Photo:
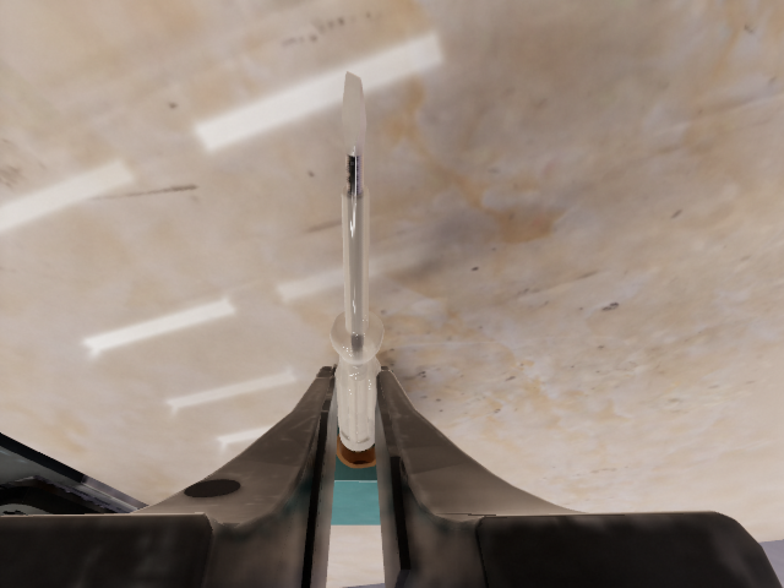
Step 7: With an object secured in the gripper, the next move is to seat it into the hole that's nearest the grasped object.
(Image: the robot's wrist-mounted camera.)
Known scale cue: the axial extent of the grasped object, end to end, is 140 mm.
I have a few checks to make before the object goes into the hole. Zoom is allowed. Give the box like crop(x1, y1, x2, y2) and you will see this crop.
crop(280, 330, 430, 480)
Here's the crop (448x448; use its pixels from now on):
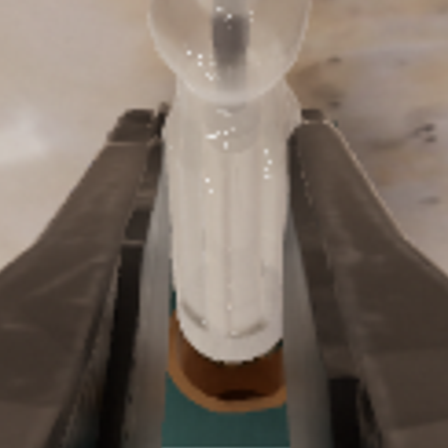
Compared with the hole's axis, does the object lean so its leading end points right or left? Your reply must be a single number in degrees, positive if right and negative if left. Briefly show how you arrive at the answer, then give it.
Leading end at (234, 325)
50 mm back along its center line: (232, 134)
If it were straight, that would be at (227, 98)
The difference has a component of 3.3 px right
At about 9.82 px/mm, that's 3.3 / 9.82 = 0.3 mm
Its back end leans asin(0.3 / 50) = 0° that way
So: 0
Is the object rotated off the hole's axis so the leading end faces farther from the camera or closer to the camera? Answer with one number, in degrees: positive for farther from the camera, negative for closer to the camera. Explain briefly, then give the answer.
If it were straight, the object would be seen about 27° from end-on
It's seen about 22° from end-on
Its back end leans 27 - 22 = 5° closer to the camera, so its leading end points farther from the camera
So: 5
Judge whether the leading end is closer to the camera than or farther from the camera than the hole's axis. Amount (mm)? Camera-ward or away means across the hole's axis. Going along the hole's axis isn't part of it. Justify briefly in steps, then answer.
Leading end at (234, 325), hole at (238, 344)
Gap along the axis ≈ 1.2 mm
Pushed straight in, it lands at (235, 329)
Its miss has a component of 15.1 px farther from the camera
Scale that way ≈ 7.21 px/mm
Offset = 15.1 / 7.21 = 2.1 mm
So: farther, 2.1 mm
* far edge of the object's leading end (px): (233, 279)
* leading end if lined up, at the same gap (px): (238, 340)
